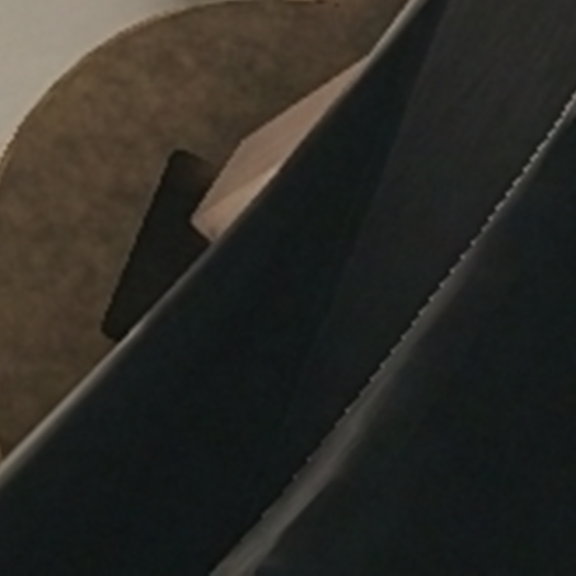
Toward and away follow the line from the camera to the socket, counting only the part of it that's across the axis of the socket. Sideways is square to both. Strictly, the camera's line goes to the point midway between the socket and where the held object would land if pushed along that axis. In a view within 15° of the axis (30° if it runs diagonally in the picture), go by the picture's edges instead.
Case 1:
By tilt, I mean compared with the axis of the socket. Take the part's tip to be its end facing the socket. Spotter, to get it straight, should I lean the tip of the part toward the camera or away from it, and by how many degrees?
Away from the camera, 12°

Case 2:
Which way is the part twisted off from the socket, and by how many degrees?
Clockwise, 13°

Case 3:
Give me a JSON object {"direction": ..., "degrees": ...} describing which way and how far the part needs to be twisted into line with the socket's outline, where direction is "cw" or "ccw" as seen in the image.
{"direction": "ccw", "degrees": 13}

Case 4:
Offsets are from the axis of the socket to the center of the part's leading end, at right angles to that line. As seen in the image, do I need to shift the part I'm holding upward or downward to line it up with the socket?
downward
